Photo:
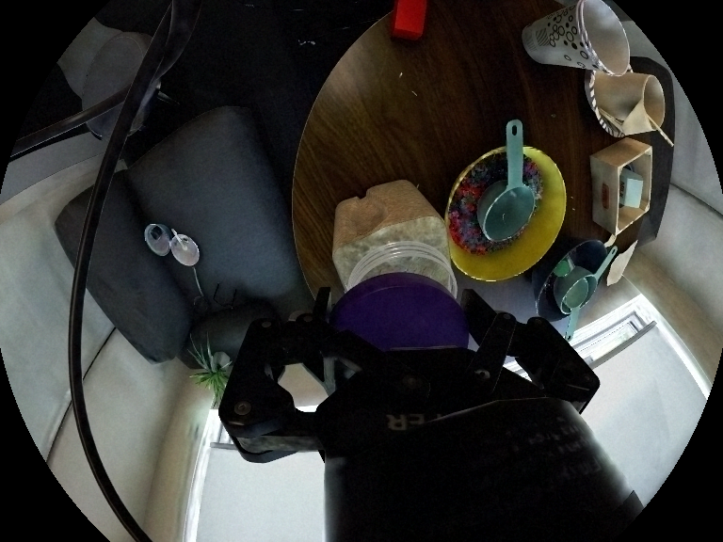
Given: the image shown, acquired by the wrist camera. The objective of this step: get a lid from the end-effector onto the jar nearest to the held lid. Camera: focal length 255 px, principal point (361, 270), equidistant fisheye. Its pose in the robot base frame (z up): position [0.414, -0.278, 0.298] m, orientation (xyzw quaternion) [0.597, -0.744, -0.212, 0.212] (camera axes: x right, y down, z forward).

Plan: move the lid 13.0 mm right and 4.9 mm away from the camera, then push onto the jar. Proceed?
No. Swing the lid's rear end 13.9 degrees away from the camera, pivoting on its leading end. Then make that move, and push it straight on.

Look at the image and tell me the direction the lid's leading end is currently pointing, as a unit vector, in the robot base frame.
[-0.24, 0.01, -0.97]

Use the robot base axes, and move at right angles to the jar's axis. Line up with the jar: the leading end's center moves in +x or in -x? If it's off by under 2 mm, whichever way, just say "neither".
-x

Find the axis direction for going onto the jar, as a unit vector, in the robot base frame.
[0.00, 0.00, -1.00]
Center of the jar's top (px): (405, 302)
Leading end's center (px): (396, 339)
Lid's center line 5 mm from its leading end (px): (397, 343)
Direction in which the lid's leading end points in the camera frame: [-0.03, -0.36, 0.93]
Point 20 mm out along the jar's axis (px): (410, 320)
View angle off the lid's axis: 37.4 degrees
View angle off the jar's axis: 43.8 degrees
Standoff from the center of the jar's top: 37.5 mm
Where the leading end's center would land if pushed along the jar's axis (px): (388, 302)
